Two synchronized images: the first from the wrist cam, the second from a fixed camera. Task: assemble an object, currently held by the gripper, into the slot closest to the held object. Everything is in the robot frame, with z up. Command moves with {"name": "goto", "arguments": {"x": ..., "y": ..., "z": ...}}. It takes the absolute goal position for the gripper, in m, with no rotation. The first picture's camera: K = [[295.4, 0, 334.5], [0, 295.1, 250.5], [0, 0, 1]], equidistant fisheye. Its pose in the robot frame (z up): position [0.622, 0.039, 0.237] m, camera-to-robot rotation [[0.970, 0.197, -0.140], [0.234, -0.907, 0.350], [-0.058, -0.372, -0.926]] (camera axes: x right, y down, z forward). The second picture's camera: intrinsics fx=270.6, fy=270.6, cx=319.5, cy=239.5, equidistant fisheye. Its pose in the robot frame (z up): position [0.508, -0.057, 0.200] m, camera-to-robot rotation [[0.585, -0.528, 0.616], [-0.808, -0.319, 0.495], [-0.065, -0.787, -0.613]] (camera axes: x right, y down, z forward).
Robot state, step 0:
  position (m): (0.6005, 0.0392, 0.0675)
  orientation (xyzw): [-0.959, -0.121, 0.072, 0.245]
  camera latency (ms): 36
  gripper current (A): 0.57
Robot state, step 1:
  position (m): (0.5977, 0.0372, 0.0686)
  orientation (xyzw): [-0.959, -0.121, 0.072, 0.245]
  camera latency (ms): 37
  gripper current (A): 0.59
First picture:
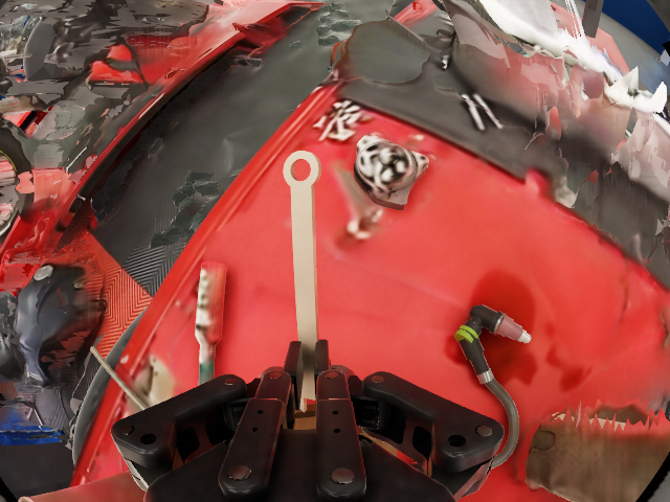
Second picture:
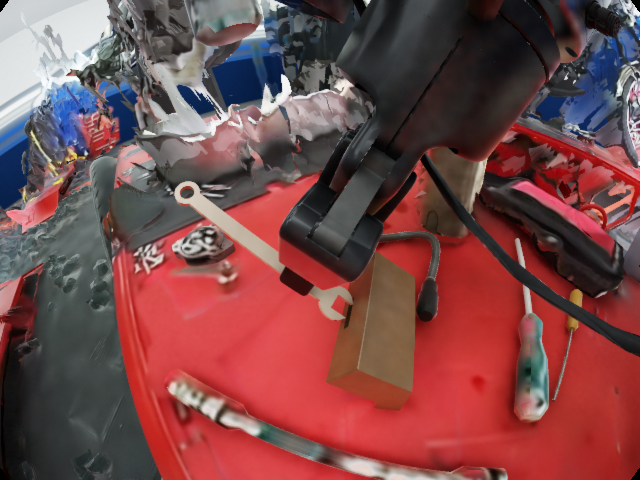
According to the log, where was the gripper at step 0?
(0.6005, 0.0392, 0.0675)

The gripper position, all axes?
(0.5977, 0.0372, 0.0686)

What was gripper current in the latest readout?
0.59 A
